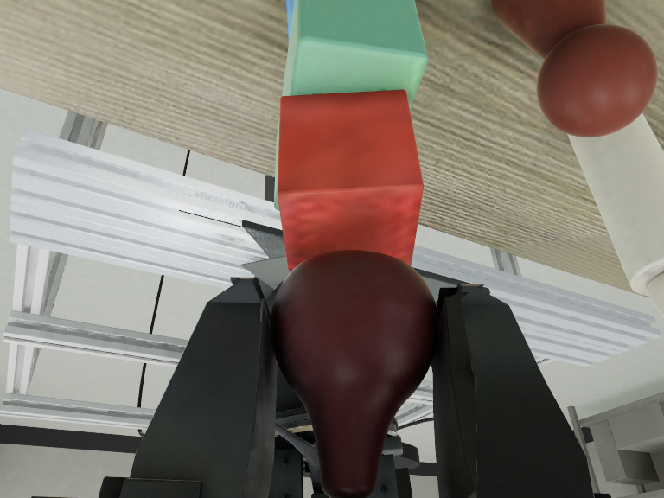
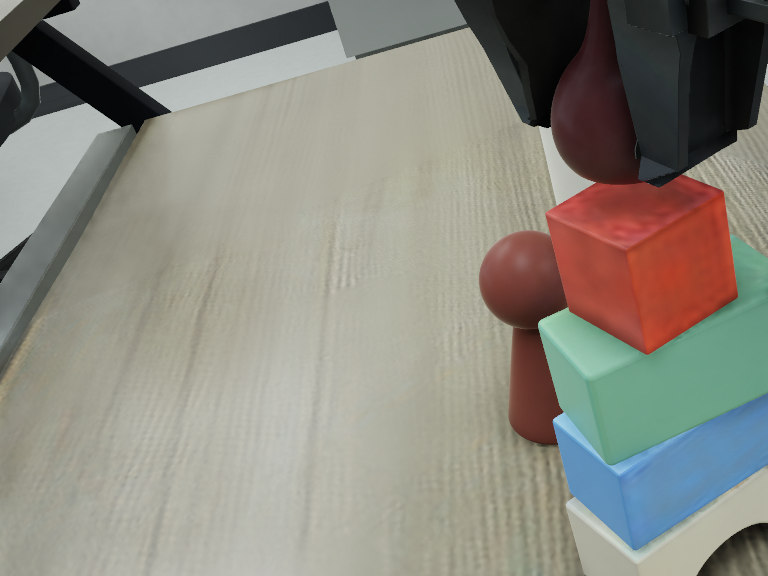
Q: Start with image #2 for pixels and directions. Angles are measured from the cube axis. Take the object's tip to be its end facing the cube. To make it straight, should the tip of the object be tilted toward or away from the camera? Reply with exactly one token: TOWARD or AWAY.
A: TOWARD

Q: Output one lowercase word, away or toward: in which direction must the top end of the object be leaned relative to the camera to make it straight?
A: away

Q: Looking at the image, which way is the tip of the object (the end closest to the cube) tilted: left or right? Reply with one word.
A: left

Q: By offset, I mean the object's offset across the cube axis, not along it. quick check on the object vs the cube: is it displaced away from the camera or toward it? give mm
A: away from the camera, 1.5 mm

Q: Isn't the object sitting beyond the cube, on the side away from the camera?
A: Yes

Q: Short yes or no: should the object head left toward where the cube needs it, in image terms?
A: Yes

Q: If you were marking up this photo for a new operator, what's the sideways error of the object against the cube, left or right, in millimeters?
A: Right, 1.7 mm
